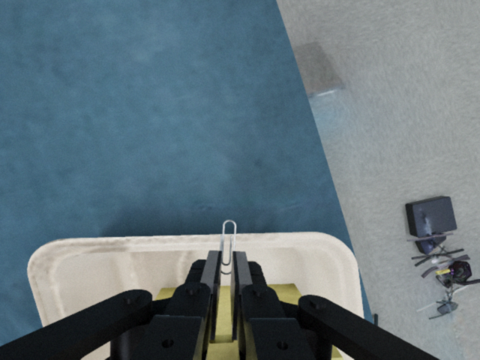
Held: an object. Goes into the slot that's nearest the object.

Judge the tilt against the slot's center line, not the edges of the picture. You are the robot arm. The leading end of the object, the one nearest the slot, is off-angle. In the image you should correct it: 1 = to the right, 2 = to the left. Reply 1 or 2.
1
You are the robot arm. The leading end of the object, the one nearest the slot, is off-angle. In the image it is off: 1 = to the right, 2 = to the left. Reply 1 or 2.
2
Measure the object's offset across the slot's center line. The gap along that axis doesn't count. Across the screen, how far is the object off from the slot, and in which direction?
2.6 mm to the right
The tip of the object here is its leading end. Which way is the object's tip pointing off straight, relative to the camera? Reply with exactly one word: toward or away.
away
